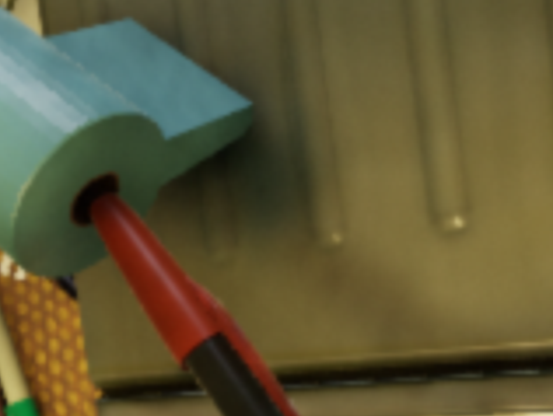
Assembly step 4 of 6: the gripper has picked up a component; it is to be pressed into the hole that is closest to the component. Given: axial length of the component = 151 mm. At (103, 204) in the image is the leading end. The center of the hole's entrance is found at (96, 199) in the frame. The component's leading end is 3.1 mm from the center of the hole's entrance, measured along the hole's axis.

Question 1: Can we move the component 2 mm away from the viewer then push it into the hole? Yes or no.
No. Swing the component's back end 13 deg toward the top of the picture and 3 deg away from the viewer, pivoting on its leading end. Then make that move, and push it straight in.
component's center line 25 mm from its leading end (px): (171, 300)
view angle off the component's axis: 56 deg
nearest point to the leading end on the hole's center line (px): (107, 208)
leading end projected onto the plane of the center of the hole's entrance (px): (93, 195)
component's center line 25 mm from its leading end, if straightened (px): (196, 280)
